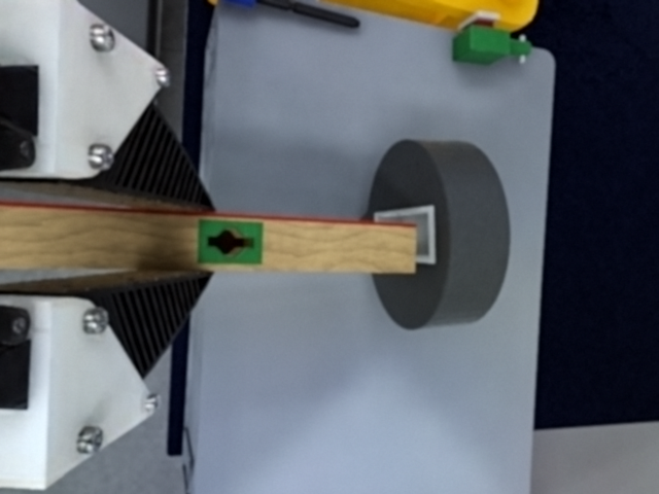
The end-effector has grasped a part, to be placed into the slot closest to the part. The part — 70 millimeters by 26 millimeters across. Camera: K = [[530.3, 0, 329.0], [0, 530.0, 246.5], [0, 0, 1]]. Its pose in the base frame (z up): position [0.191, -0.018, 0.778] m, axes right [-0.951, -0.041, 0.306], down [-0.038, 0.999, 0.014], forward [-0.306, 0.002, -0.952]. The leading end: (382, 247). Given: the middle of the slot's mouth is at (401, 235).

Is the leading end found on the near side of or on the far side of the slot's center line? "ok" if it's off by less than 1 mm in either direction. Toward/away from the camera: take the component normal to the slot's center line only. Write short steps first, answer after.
Leading end at (382, 247), slot at (401, 235)
Gap along the axis ≈ 15.6 mm
Pushed straight in, it lands at (406, 246)
Its miss has a component of 5.3 px to the near side
Scale that way ≈ 0.72 px/mm
Offset = 5.3 / 0.72 = 7.4 mm
Final answer: Near side
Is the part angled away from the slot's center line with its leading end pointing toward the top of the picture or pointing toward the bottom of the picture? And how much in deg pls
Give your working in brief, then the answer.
Leading end at (382, 247)
50 mm back along its center line: (304, 244)
If it were straight, that would be at (301, 250)
The difference has a component of 5.7 px toward the top of the picture
At about 1.79 px/mm, that's 5.7 / 1.79 = 3.2 mm
Its back end leans asin(3.2 / 50) = 4° that way, so its leading end points toward the bottom of the picture
Final answer: 4 degrees down
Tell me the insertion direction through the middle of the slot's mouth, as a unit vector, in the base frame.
[-1.00, -0.07, 0.00]
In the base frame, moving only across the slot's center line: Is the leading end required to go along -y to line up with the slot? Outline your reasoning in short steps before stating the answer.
Move toward the bottom of the picture ≈ -6.7 mm, along [-0.07, 1.00, 0.02]
Move to the far side ≈ 7.3 mm, along [0.00, 0.02, -1.00]
y: -6.7 × 1.0 + 7.3 × 0.02 = -6.6 mm
Final answer: Yes
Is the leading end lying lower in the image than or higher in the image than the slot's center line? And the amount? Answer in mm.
6.7 mm lower
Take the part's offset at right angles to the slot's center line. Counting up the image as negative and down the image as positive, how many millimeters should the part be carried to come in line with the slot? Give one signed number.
-6.7 mm
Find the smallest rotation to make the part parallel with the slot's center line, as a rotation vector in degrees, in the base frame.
[-1, 7, 4]
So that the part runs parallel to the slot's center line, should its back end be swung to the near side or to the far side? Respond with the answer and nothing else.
Far side
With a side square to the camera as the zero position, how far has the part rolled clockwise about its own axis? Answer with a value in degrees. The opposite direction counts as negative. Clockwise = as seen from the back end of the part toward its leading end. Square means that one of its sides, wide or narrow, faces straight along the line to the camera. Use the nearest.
0
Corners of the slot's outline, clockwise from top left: (377, 215), (428, 210), (429, 258), (379, 255)
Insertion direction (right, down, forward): [0.95, -0.04, 0.31]
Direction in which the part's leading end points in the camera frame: [0.91, 0.03, 0.42]
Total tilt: 8 degrees
